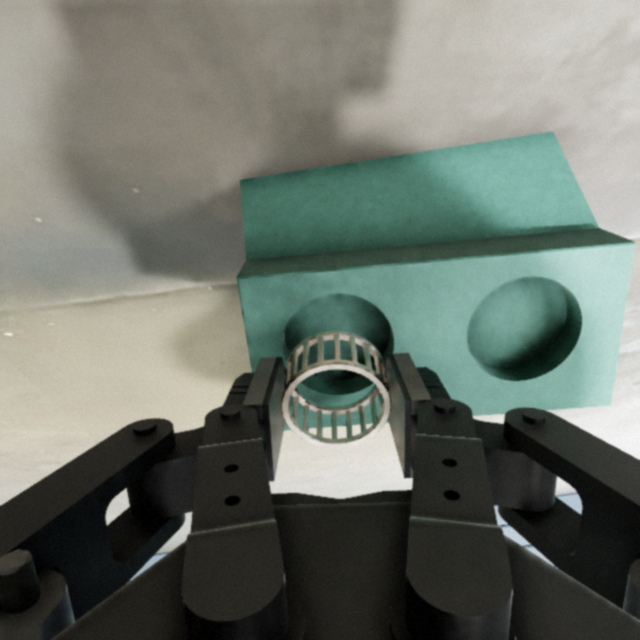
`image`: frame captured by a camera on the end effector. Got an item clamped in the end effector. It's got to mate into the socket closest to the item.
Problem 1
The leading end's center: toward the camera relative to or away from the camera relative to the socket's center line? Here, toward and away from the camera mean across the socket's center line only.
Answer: away

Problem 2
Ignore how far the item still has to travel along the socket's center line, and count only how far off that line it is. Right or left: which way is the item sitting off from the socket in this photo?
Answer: left

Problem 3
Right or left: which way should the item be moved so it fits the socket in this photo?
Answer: right

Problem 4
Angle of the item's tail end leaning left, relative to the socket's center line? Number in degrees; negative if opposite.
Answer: 0.5

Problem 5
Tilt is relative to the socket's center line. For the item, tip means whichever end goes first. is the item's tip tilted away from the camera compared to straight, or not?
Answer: no

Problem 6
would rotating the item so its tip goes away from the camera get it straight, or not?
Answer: yes

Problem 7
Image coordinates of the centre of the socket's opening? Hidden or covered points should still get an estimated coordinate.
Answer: (338,346)

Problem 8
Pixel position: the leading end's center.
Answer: (334,372)

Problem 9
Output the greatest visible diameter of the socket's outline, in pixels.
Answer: 112

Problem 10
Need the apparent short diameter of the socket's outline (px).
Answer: 101

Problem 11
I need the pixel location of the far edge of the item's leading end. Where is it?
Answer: (337,411)

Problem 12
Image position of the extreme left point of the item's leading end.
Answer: (285,375)

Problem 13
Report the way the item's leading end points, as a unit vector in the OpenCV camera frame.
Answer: [0.00, -0.51, 0.86]

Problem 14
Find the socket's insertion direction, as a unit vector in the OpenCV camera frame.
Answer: [0.00, -0.38, 0.93]

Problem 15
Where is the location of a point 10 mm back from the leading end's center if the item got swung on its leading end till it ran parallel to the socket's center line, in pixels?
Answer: (335,387)

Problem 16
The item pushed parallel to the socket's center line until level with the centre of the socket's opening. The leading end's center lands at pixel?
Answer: (334,362)
